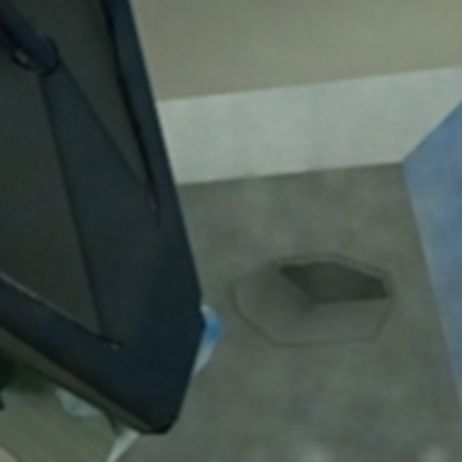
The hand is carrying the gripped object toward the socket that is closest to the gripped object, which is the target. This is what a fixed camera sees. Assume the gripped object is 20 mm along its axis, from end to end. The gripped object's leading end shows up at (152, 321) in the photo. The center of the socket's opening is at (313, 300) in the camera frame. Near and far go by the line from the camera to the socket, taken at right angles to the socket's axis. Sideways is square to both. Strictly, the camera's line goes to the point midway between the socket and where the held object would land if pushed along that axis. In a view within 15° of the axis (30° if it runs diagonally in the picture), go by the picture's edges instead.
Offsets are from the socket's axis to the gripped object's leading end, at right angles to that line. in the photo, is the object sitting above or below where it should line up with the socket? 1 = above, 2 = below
1

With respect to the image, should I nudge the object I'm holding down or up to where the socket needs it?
down

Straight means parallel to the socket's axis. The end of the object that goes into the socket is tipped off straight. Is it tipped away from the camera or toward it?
toward

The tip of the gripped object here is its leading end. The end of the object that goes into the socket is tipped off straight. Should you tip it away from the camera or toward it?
away
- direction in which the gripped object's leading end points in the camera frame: [0.51, -0.53, 0.68]
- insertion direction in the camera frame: [0.38, -0.36, 0.85]
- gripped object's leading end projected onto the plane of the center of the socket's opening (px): (286, 196)
